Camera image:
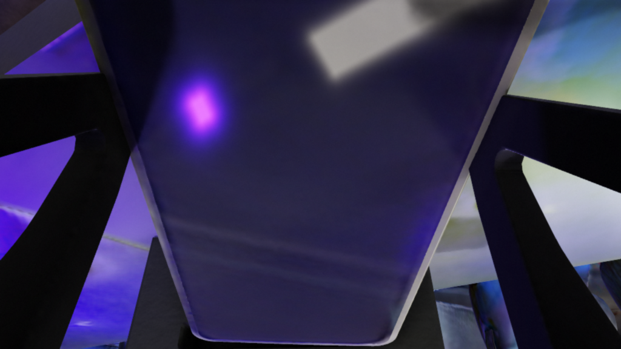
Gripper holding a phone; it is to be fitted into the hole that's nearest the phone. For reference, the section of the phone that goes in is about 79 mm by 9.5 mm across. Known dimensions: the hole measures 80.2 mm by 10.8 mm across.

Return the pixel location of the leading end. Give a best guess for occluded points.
(294, 334)
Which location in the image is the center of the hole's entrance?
(275, 334)
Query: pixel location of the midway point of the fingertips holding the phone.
(305, 110)
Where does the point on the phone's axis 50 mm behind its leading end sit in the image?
(298, 262)
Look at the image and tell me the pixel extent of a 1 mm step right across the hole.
2.4
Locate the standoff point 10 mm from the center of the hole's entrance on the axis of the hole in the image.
(272, 328)
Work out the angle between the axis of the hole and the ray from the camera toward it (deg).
14 deg
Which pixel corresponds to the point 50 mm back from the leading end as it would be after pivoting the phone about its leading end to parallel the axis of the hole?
(282, 294)
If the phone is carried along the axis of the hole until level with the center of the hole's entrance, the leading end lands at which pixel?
(295, 336)
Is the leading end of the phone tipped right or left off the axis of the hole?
Left
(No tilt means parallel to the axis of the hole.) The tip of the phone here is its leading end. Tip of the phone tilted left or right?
Left
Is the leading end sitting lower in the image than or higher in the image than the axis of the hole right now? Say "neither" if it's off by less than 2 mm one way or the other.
neither
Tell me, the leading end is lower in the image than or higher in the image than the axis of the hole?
Lower
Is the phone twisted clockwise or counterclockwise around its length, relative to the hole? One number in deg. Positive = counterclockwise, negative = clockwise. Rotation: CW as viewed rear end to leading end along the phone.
-1
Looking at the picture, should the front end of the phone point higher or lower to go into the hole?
higher
